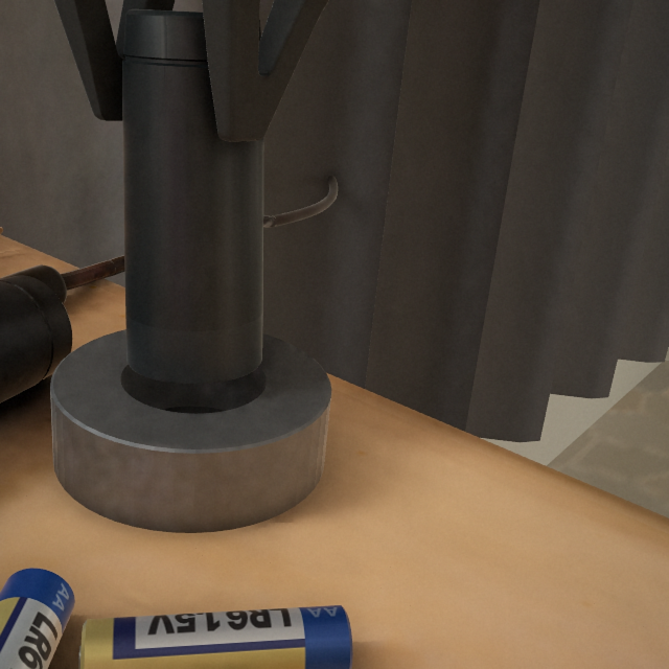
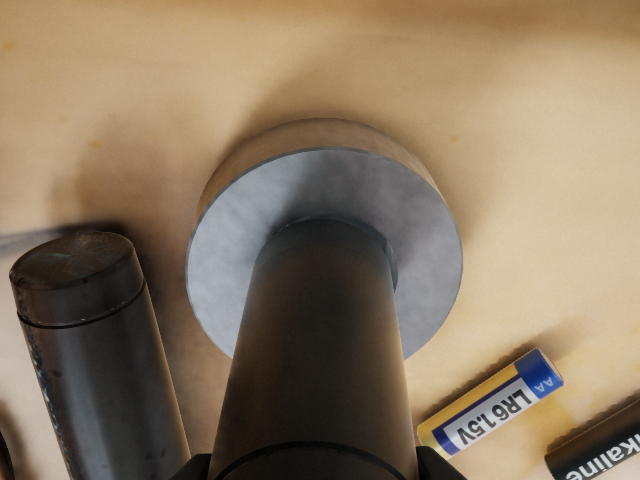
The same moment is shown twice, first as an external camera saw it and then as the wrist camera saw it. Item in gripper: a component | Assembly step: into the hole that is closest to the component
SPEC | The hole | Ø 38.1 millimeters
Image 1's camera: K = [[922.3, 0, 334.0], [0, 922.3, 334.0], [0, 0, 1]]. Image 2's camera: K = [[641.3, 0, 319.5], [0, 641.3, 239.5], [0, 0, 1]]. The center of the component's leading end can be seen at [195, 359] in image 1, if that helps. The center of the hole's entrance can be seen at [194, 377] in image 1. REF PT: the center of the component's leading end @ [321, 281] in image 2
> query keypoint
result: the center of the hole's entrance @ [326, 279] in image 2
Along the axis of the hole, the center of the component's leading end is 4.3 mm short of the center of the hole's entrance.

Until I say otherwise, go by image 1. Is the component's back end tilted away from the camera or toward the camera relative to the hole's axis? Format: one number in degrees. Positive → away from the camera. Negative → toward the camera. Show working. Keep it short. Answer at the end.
Leading end at [195, 359]
50 mm back along its center line: [194, 169]
If it were straight, that would be at [201, 174]
The difference has a component of 5.2 px away from the camera
At about 1.06 px/mm, that's 5.2 / 1.06 = 4.9 mm
Its back end leans asin(4.9 / 50) = 6° that way, so its leading end points toward the camera
Answer: +6
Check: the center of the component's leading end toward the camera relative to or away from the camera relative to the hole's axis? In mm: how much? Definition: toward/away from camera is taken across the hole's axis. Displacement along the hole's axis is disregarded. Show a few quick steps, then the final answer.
Image 1: leading end at [195, 359], hole at [194, 377]
Image 2: leading end at [321, 281], hole at [326, 279]
Let g be the gap along the axis, d the offset away from image 1's camera, and s the offset to the right in image 1
s ≈ 0.0 mm
In image 1 it looks 4.9 mm out along the axis: 0.89 g + 0.46 d = 4.9
In image 2 it looks 0.5 mm out along the axis: 0.53 g - 0.73 d - 0.43 s = 0.5
Solving: g = 4.3 mm, d = 2.4 mm
Answer: 2.4 mm away
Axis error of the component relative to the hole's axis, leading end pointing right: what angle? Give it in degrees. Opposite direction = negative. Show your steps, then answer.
Leading end at [195, 359]
50 mm back along its center line: [194, 169]
If it were straight, that would be at [201, 174]
The difference has a component of 7.3 px left
At about 4.13 px/mm, that's 7.3 / 4.13 = 1.8 mm
Its back end leans asin(1.8 / 50) = 2° that way, so its leading end points right
Answer: +2
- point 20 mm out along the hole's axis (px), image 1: [196, 308]
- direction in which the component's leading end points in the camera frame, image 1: [-0.04, 0.95, 0.32]
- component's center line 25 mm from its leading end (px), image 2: [319, 336]
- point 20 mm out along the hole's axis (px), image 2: [332, 324]
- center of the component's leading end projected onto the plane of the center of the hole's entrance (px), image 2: [320, 273]
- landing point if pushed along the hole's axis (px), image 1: [194, 373]
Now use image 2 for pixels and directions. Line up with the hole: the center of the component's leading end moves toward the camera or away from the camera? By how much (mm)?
2.1 mm away
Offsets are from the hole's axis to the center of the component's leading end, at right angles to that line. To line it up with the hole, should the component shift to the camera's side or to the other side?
the other side
